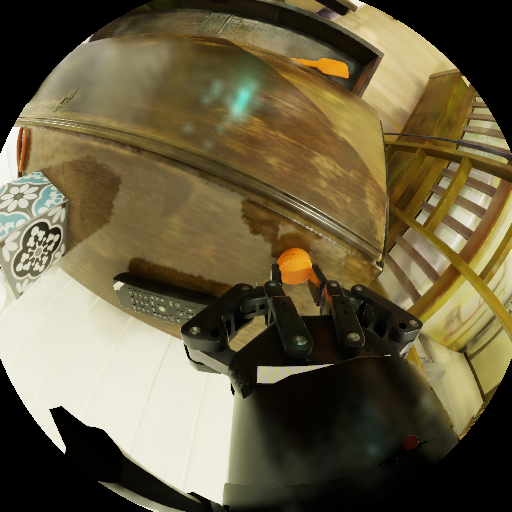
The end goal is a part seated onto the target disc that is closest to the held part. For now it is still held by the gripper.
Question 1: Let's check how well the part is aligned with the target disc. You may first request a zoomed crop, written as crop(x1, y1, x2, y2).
crop(240, 210, 340, 310)
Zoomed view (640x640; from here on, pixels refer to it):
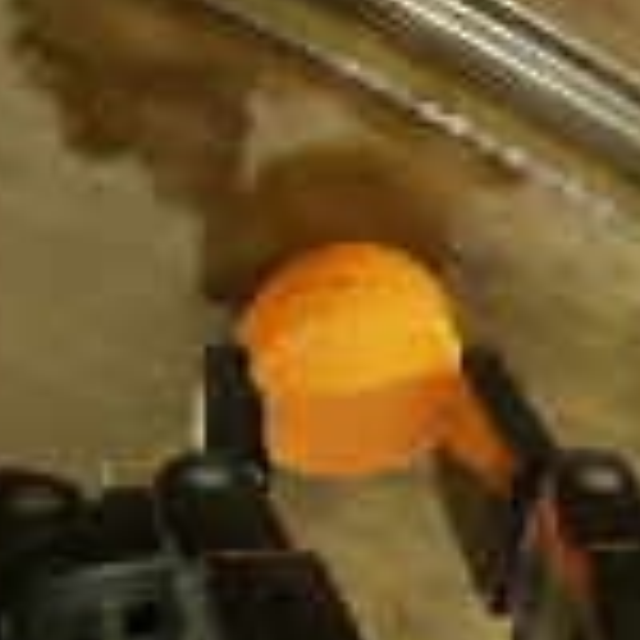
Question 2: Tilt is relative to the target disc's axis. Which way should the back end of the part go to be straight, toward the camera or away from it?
Toward the camera, by 8°.
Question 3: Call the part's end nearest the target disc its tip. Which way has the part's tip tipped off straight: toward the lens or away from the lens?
Toward the lens, by 8°.
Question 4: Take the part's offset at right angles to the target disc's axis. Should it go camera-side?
No.
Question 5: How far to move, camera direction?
3.7 mm away from the camera.
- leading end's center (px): (348, 367)
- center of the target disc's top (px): (346, 375)
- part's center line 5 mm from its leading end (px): (351, 392)
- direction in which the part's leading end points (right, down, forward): [0.05, -0.64, 0.77]
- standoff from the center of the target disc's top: 0.34 cm
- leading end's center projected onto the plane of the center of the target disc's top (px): (345, 353)
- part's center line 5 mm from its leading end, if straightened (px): (351, 388)
